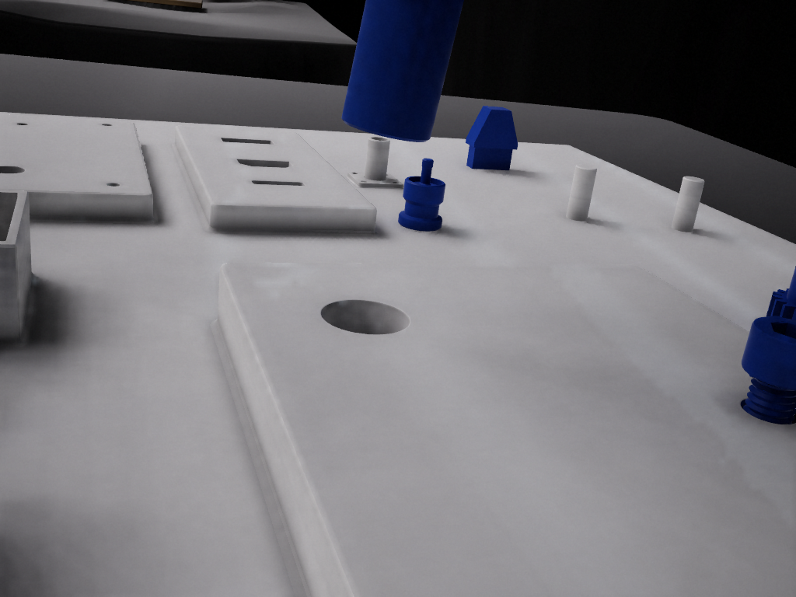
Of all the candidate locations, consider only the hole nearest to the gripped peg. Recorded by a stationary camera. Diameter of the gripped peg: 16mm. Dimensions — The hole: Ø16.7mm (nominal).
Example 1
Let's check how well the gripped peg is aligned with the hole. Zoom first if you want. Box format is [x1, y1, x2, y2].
[180, 0, 650, 470]
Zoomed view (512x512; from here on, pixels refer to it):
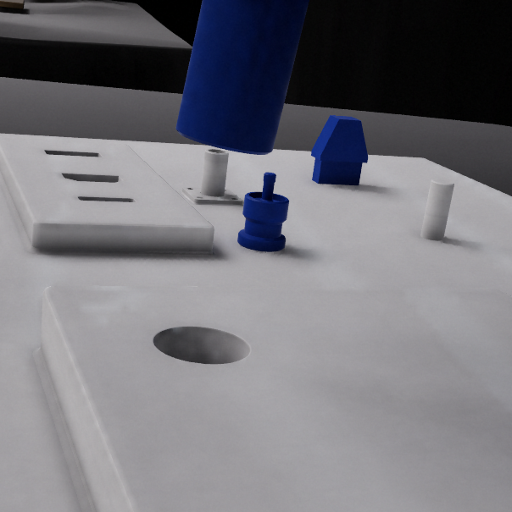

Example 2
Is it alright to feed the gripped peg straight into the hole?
Not yet. Swing the gripped peg's back end 6° left, pivoting on its bottom. Then push it straight in.

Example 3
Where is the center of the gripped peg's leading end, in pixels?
(223, 142)

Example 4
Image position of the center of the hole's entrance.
(202, 343)

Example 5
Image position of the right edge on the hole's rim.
(250, 349)

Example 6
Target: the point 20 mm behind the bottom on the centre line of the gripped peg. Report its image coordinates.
(252, 15)

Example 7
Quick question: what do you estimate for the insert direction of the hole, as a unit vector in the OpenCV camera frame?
[-0.12, 0.93, 0.35]

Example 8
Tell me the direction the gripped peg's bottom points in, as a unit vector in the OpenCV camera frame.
[-0.23, 0.92, 0.32]

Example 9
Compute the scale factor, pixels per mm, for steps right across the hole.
5.7

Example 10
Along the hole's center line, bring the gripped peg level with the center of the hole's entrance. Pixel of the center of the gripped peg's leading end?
(201, 343)

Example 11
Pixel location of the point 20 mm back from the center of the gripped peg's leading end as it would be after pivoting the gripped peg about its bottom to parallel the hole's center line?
(238, 13)
